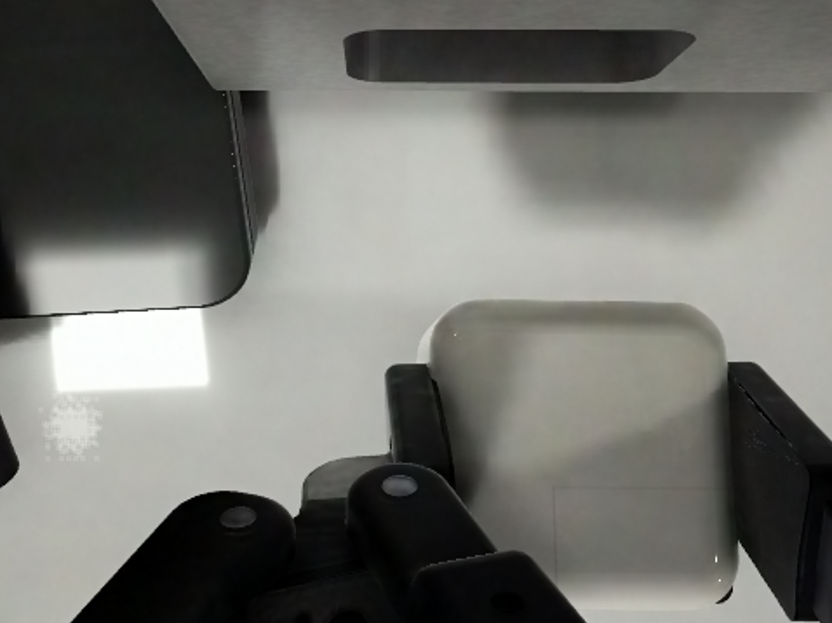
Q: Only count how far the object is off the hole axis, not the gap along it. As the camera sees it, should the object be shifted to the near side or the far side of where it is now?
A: the near side
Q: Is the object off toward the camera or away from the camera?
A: away from the camera
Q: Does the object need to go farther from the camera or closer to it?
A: Closer to the camera, by 23.1 mm.
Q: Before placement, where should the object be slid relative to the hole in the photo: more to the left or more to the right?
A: It should be slid more to the left.
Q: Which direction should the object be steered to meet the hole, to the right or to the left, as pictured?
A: It should be steered to the left.
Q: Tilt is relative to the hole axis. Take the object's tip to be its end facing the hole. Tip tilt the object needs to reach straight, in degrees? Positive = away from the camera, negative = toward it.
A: -7°
